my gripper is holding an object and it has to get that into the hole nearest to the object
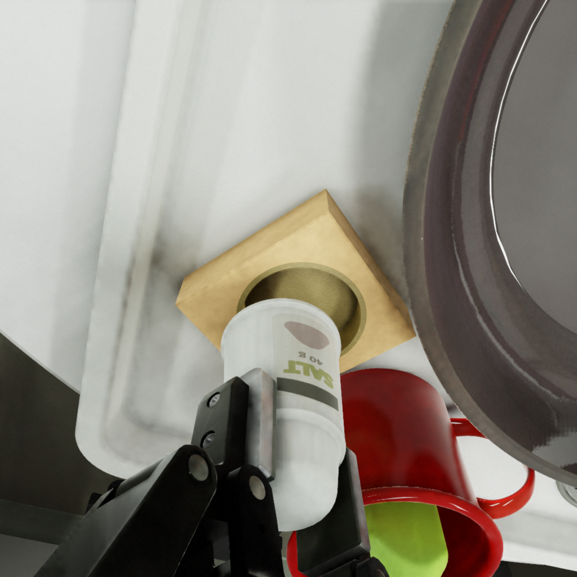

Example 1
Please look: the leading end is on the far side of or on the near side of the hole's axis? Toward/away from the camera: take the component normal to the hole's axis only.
near side

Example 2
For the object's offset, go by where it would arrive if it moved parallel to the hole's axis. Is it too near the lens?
Yes

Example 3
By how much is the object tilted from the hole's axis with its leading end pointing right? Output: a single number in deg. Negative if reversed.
-3

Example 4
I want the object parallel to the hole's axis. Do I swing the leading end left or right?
right

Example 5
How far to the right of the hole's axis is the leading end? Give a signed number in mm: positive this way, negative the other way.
-8.2

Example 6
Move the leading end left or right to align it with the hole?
right

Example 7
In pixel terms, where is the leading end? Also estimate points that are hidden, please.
[281, 346]

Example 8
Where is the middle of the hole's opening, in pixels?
[301, 318]

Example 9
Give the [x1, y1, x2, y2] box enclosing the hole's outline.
[242, 267, 360, 363]

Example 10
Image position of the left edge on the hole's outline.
[242, 318]

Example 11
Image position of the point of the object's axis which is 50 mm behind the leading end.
[284, 450]

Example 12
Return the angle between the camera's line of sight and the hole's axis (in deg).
36 degrees

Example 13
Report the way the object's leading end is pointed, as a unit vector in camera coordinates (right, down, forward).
[-0.03, -0.55, 0.84]

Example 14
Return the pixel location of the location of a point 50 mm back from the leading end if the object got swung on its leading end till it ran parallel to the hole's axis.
[277, 449]

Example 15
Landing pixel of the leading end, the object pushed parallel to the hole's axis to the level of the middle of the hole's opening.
[282, 314]
